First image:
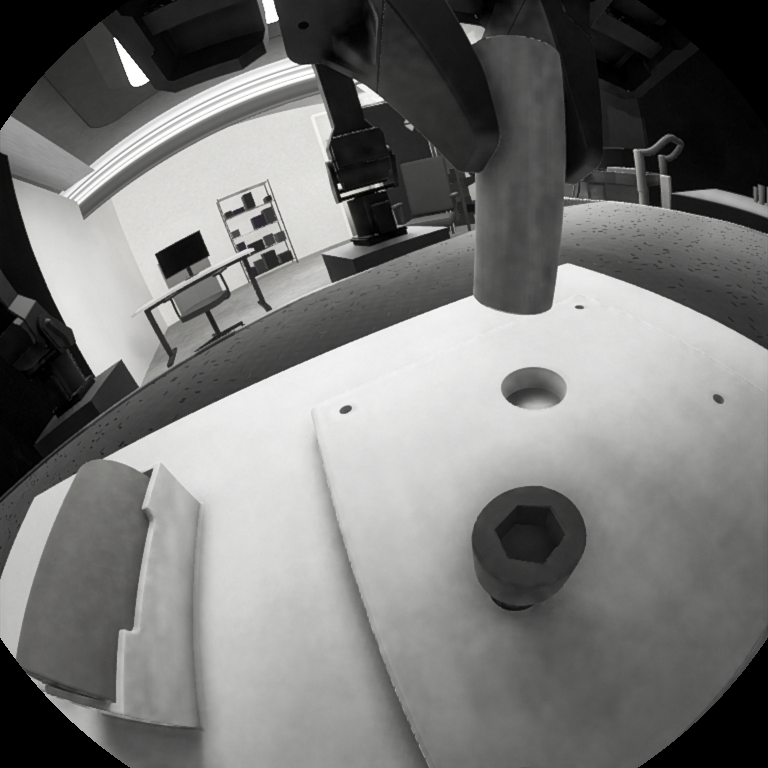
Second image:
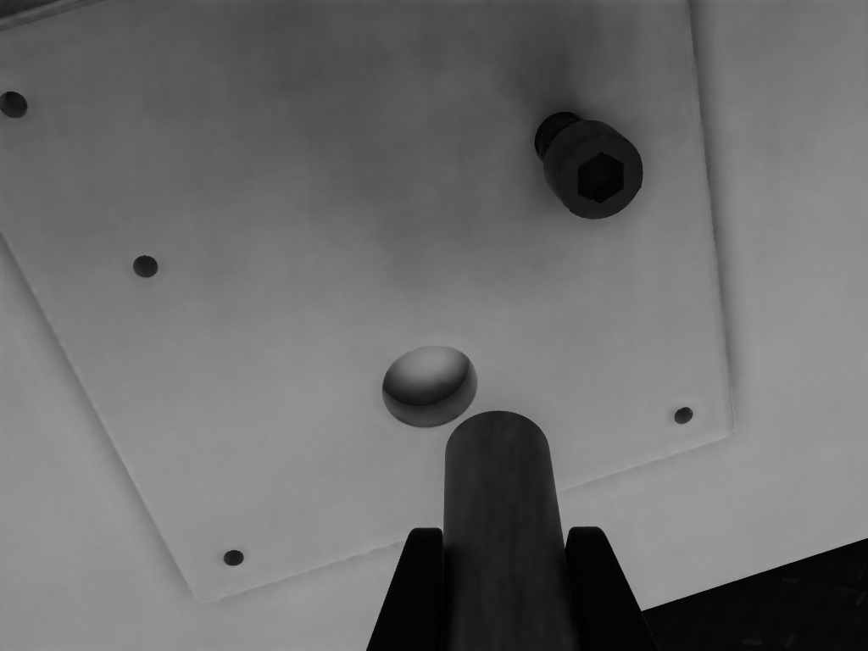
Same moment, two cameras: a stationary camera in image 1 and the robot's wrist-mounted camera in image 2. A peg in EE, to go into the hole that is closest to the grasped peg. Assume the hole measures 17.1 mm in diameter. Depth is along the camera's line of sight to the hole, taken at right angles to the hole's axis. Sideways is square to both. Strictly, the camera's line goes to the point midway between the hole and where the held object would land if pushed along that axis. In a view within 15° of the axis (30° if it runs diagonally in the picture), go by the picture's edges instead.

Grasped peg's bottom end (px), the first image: (512, 300)
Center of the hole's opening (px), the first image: (534, 386)
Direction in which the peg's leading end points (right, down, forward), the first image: [0.07, 0.81, 0.58]
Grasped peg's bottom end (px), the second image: (497, 453)
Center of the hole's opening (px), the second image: (430, 387)
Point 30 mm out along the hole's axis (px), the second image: (464, 489)
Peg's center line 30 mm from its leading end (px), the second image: (505, 588)
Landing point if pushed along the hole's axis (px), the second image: (463, 369)
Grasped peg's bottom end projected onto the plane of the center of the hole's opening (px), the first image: (517, 399)

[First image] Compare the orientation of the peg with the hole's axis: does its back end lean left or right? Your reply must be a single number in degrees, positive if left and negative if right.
-10.8

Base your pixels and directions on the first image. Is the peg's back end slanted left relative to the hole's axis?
No

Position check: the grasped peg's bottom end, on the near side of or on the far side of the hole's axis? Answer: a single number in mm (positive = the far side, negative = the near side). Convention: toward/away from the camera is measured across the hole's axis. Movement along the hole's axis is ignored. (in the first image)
-5

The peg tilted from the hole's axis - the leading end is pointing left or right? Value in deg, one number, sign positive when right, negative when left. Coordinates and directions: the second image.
+10.3

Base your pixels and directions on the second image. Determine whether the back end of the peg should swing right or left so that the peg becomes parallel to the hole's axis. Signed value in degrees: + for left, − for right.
-10.3
